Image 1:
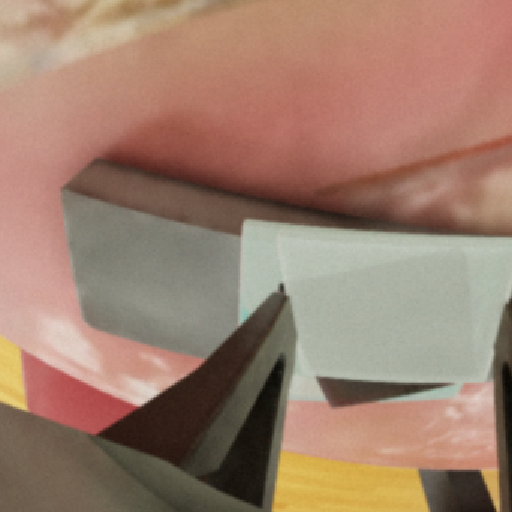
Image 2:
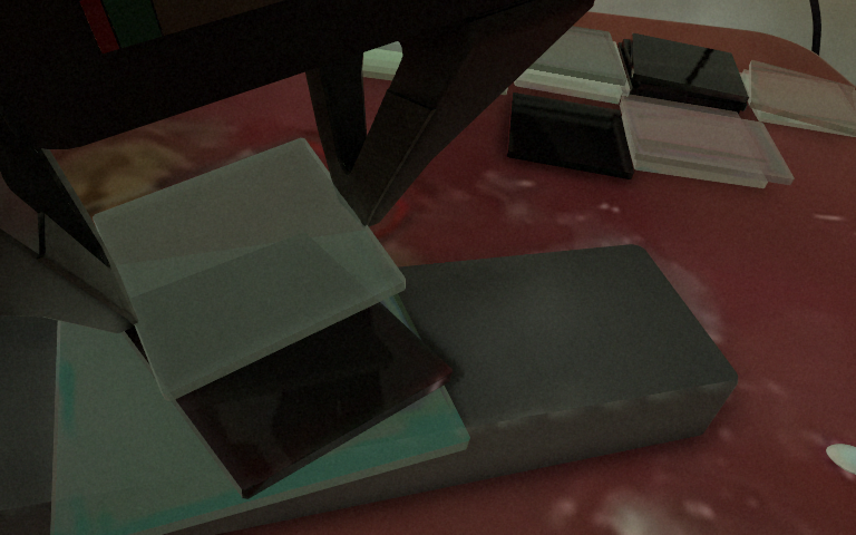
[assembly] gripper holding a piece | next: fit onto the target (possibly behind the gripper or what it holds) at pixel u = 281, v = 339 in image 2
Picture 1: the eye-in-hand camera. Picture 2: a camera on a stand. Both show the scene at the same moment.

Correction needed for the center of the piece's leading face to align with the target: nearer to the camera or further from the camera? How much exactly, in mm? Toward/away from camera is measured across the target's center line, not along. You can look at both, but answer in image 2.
18 mm nearer

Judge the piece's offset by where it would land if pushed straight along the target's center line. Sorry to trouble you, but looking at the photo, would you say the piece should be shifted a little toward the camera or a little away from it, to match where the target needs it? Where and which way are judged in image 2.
toward

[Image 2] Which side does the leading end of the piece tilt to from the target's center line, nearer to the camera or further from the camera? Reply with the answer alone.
Further

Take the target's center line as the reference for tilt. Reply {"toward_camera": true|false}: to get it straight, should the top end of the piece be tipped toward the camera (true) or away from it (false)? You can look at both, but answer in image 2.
{"toward_camera": false}

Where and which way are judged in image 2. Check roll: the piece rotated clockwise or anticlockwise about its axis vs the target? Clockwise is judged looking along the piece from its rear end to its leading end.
Clockwise

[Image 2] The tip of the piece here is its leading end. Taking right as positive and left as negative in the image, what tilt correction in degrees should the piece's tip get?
-10°
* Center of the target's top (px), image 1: (390, 345)
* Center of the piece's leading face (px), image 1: (396, 317)
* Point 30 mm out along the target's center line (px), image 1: (411, 429)
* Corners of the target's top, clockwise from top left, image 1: (276, 290), (467, 249), (477, 378), (330, 411)
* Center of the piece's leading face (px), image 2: (246, 255)
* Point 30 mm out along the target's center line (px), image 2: (280, 227)
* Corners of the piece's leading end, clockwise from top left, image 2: (96, 224), (305, 145), (407, 288), (167, 403)
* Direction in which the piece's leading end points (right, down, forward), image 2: [-0.01, 0.61, 0.79]
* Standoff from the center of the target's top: 8 mm
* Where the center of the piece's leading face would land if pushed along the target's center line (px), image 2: (247, 282)
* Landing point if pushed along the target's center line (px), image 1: (390, 296)

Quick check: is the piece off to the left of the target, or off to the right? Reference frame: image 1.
It's off to the right.

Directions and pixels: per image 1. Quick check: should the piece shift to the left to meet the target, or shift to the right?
It should shift to the left.

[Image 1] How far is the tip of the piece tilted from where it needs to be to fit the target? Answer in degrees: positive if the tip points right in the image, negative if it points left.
+13°
